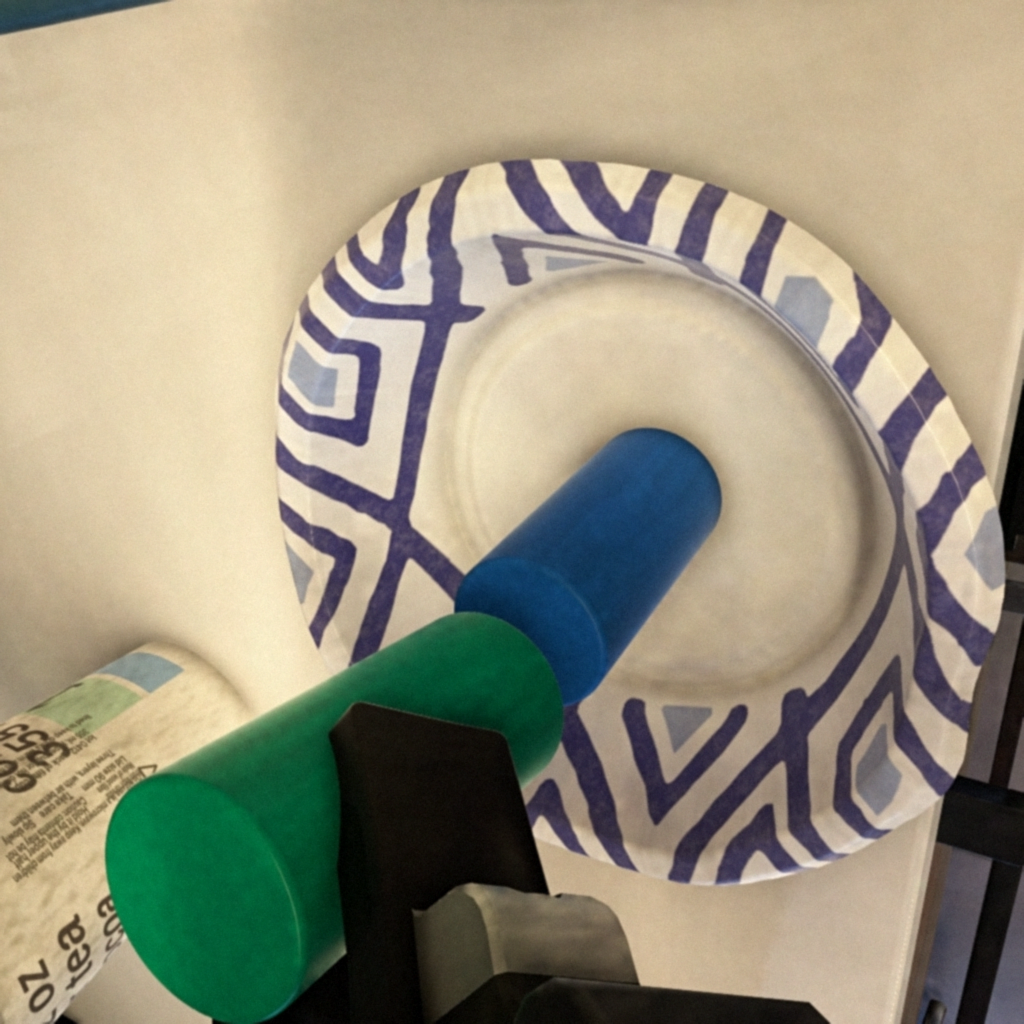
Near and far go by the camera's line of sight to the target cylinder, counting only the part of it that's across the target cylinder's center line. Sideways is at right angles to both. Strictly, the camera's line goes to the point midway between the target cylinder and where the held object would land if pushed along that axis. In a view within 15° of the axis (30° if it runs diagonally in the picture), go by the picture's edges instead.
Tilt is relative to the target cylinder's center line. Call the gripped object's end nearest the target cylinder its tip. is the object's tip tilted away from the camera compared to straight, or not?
yes
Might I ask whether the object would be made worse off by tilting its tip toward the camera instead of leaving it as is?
No
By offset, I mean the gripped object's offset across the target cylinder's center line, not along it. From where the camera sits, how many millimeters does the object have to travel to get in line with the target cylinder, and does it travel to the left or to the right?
1.7 mm, to the left
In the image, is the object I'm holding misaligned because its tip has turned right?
Yes
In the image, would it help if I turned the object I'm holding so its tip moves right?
No
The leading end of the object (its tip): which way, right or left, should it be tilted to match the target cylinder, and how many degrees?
Left, 7.7°
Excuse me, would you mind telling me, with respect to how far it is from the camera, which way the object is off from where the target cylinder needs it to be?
Too near the camera
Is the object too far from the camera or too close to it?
Too close to the camera, by 1.2 mm.
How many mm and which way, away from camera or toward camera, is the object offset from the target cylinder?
1.2 mm toward the camera.
